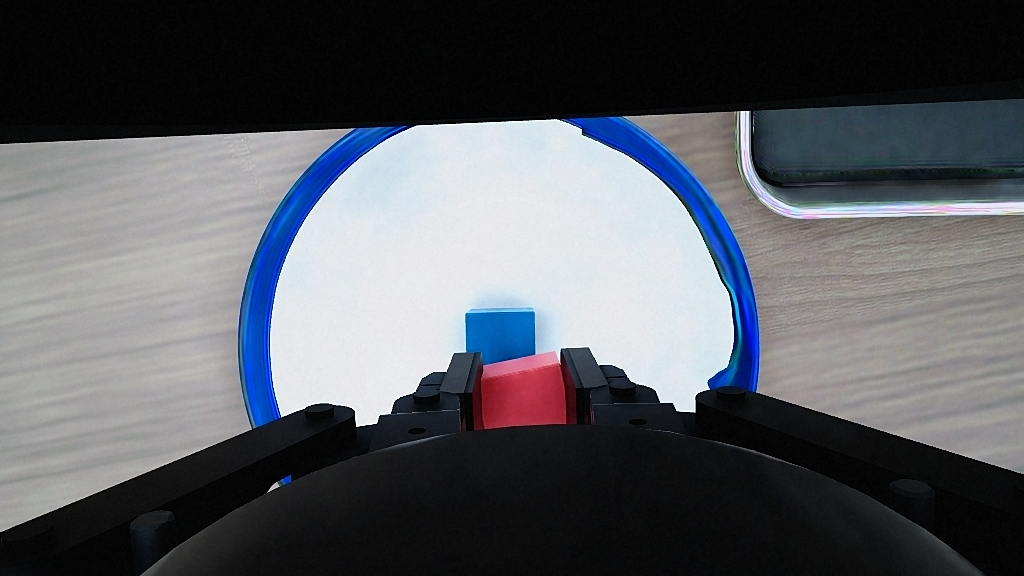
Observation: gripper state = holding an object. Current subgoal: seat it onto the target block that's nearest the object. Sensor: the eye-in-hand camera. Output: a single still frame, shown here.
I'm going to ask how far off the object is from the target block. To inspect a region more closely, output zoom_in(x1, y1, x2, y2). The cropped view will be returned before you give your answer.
zoom_in(410, 280, 670, 540)
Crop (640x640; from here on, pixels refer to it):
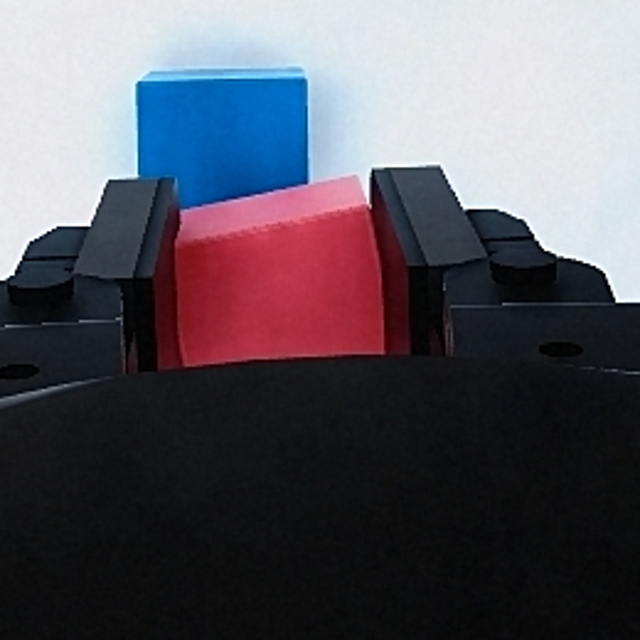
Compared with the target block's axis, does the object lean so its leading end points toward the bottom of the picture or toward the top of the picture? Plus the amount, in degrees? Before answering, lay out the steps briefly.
Leading end at (283, 283)
20 mm back along its center line: (284, 327)
If it were straight, that would be at (284, 323)
The difference has a component of 3.9 px toward the bottom of the picture
At about 10.53 px/mm, that's 3.9 / 10.53 = 0.4 mm
Its tail end leans asin(0.4 / 20) = 1° that way, so its leading end points toward the top of the picture
Answer: Up, 1°
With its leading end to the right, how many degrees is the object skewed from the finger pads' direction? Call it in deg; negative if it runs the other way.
+1
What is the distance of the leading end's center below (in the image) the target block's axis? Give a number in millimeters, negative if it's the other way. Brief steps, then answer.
Leading end at (283, 283), target block at (223, 165)
Gap along the axis ≈ 21.0 mm
Pushed straight on, it lands at (282, 250)
Its miss has a component of 84.8 px toward the bottom of the picture
Scale that way ≈ 8.45 px/mm
Offset = 84.8 / 8.45 = 10.0 mm
Answer: +10.0
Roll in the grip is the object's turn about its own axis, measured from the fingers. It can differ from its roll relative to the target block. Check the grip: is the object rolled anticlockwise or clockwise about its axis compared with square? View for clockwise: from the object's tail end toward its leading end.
Anticlockwise
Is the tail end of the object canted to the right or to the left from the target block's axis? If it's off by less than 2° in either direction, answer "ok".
ok
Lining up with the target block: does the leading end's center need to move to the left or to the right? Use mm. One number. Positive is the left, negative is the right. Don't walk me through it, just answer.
+7.0
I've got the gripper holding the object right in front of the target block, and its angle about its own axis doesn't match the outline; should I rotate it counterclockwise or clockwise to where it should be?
Rotate it 10° clockwise.
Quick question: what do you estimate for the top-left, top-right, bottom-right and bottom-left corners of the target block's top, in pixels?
(134, 80), (307, 76), (311, 249), (138, 253)
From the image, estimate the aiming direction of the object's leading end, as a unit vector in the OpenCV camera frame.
[0.01, -0.06, 1.00]
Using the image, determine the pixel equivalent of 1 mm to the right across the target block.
8.5
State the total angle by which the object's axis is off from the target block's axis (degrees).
1°
